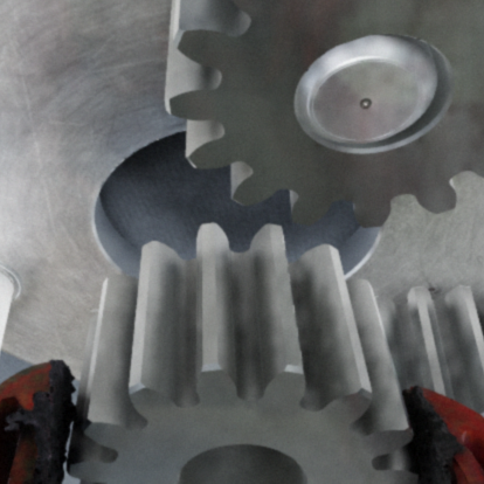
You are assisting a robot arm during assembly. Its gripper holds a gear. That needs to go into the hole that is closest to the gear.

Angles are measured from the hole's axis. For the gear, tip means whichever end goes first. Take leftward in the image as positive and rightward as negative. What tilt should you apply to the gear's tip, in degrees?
-1.8°
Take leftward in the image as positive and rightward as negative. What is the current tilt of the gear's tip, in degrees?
1.8°
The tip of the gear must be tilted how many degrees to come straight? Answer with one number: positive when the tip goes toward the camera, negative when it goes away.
+13.2°
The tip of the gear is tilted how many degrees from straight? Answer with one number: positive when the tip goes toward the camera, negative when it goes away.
-13.2°
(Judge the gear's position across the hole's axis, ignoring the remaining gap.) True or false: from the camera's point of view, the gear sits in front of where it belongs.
True
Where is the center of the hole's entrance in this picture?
[235, 230]
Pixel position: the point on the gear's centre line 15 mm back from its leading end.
[237, 416]
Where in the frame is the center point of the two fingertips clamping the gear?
[235, 416]
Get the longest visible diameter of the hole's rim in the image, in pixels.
288 px
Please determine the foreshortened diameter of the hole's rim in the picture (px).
181 px
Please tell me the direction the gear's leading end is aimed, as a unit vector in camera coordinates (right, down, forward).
[0.03, -0.58, 0.81]
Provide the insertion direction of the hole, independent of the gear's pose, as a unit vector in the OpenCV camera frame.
[0.05, -0.75, 0.66]
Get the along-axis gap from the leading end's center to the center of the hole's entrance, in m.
0.026 m
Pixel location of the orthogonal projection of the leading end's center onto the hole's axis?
[237, 359]
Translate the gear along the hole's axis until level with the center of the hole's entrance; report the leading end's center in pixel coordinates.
[231, 202]
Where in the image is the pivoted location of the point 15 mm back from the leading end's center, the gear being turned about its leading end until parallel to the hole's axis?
[234, 430]
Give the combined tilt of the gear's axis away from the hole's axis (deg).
13.3 degrees
